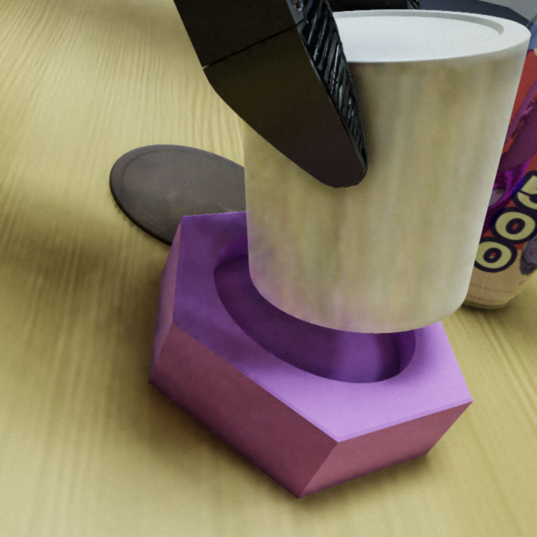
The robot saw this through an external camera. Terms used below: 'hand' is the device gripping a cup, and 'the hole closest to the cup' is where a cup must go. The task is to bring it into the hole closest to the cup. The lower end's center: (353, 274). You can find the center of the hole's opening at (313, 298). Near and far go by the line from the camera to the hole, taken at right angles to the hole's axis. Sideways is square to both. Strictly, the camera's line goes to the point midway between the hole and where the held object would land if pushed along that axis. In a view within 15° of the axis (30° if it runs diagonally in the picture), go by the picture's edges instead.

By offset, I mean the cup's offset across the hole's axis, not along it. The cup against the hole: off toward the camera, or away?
away

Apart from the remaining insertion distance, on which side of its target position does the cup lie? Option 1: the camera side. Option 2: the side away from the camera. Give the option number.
2

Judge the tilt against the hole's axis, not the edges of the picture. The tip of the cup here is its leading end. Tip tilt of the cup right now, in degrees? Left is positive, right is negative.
-21°

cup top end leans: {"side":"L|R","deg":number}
{"side":"L","deg":21}

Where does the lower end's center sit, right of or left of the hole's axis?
Right

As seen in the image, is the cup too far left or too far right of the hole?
Too far right

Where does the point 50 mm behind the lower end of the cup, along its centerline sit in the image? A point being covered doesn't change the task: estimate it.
(361, 151)

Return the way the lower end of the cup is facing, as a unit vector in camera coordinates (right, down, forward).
[0.08, 0.91, 0.40]

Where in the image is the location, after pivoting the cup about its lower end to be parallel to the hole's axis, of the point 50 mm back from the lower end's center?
(416, 166)

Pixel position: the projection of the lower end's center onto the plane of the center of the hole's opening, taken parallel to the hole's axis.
(338, 298)
